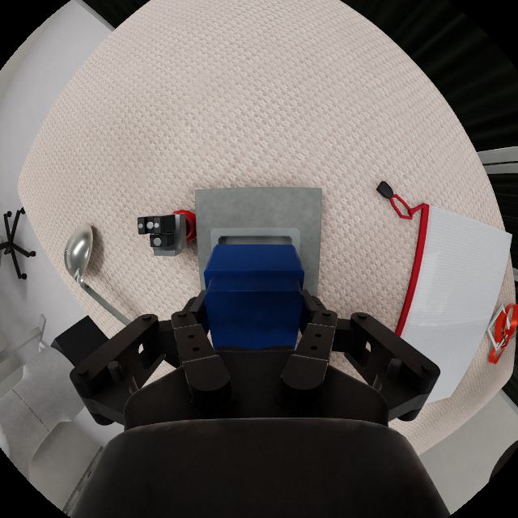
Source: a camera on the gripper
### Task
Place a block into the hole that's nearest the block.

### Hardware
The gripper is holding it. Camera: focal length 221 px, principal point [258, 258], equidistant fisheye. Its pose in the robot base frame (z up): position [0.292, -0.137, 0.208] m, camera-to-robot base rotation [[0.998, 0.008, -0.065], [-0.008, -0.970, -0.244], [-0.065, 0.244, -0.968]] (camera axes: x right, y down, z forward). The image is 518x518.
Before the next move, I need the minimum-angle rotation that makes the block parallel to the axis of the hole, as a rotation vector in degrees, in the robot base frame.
[-13, -4, 0]

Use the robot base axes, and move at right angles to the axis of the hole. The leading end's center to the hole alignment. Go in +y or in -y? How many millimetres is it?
+y, 1 mm

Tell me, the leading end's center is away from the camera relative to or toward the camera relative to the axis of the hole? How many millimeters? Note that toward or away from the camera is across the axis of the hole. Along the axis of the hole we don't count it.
0 mm

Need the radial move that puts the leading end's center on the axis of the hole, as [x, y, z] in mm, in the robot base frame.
[-0.9, 0.6, 0.0]

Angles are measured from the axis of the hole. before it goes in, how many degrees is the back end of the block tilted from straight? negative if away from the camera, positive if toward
-11.8°

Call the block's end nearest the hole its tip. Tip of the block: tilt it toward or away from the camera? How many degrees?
Away, 11.8°

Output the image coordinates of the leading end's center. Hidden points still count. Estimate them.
[254, 280]

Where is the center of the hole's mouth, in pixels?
[255, 272]

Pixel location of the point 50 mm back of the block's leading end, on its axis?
[254, 325]

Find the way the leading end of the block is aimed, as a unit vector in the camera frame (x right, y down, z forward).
[-0.01, -0.46, 0.89]

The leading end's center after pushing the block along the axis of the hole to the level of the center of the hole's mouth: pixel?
[256, 273]

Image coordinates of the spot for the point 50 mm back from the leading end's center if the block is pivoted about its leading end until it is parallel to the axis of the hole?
[247, 309]

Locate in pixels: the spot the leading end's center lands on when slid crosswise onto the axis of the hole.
[253, 279]
